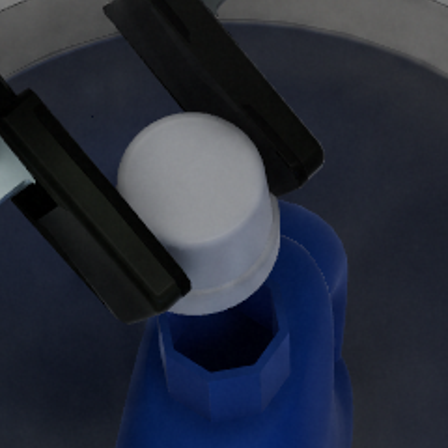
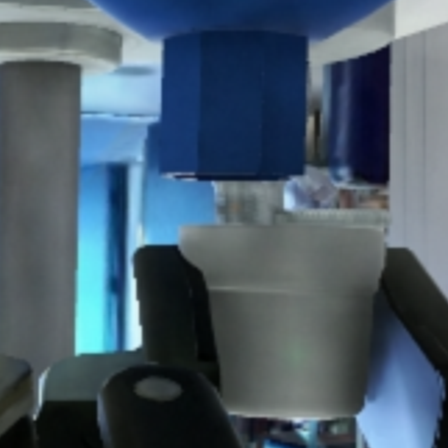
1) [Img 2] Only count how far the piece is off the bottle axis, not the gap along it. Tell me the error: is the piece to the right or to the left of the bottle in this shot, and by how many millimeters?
To the right, 6 millimeters
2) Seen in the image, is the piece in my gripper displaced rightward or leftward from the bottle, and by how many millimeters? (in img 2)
Rightward, 6 mm
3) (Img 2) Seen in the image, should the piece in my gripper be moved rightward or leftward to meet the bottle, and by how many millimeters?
Leftward, 6 mm
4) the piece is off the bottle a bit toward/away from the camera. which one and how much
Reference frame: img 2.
toward, 9 mm
